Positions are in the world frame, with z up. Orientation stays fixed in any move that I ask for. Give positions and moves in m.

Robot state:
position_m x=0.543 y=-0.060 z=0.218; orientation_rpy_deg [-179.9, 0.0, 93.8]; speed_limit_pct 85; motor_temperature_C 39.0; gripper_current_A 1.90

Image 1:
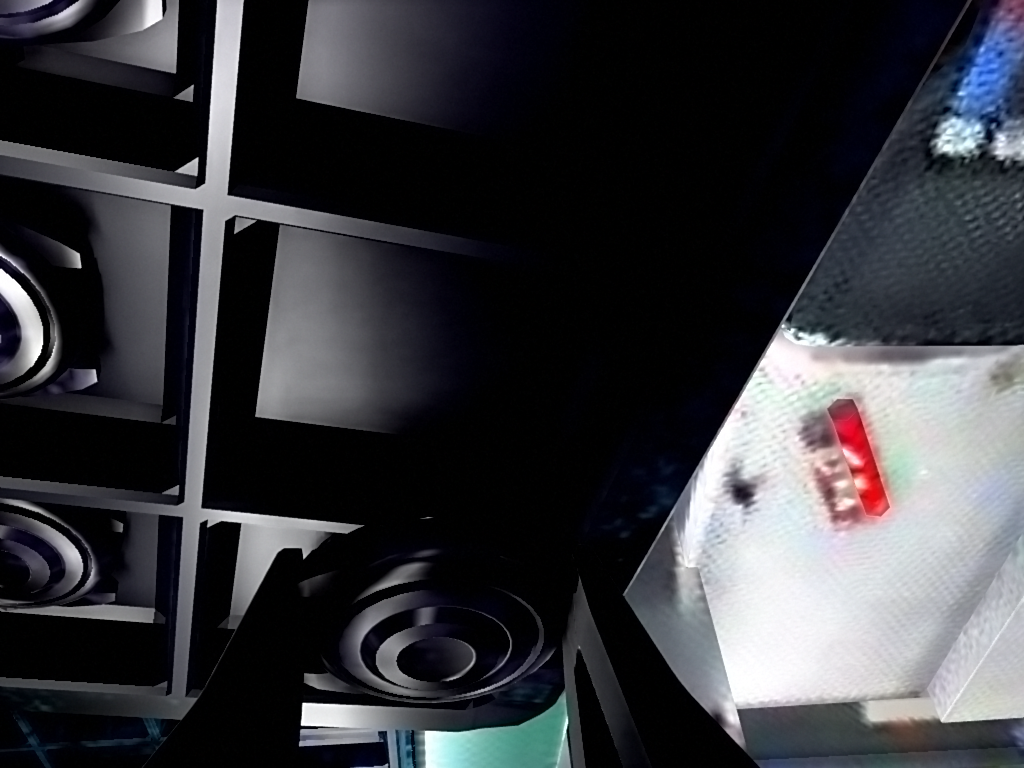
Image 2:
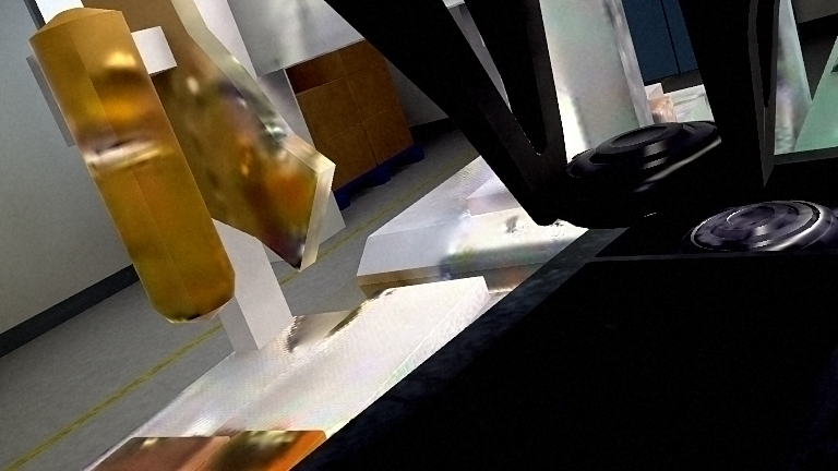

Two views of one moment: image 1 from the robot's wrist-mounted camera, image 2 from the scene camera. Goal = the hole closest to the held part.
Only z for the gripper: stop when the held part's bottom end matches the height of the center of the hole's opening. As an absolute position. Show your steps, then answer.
Now at x=0.543 y=-0.060 z=0.218
Move by x=0.000 y=0.000 z=-0.021
x: 0.543 + 0.000 = 0.543
y: -0.060 + 0.000 = -0.060
z: 0.218 - 0.021 = 0.197
So: x=0.543 y=-0.060 z=0.197
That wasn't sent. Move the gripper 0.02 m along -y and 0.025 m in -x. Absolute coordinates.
x=0.518 y=-0.080 z=0.218
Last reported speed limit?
85%
